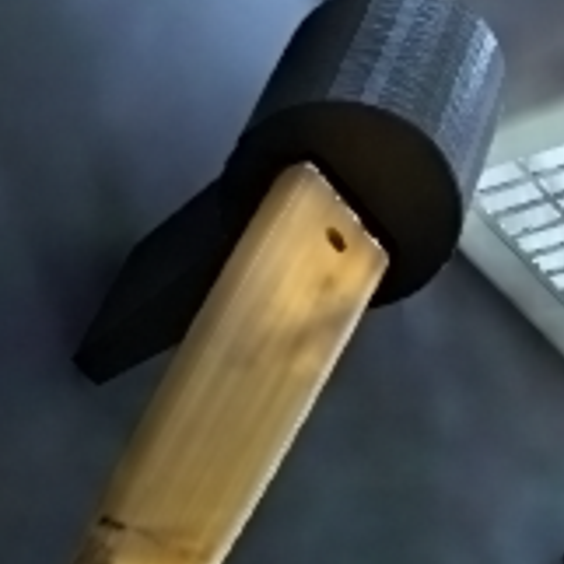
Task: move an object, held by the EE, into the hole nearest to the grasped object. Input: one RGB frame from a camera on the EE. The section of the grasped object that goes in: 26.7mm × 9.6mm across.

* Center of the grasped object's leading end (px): (334, 216)
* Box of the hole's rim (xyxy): [267, 144, 404, 277]
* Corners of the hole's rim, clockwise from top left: (267, 175), (311, 144), (404, 250), (359, 277)
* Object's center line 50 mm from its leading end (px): (260, 360)
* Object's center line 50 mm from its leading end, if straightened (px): (264, 380)
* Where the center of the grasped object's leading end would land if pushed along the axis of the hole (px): (335, 213)

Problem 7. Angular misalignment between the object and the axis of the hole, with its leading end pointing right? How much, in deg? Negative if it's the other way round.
2.3

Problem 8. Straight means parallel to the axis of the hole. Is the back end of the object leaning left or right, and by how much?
Left, 2.3°

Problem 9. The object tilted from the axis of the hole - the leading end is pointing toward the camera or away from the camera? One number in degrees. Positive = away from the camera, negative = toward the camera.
4.3

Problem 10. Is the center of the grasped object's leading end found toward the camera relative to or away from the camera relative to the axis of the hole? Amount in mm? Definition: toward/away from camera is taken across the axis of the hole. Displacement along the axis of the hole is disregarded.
0.0 mm

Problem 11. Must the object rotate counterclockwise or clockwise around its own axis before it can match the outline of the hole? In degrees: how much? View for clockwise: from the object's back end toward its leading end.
Counterclockwise, 0.4°
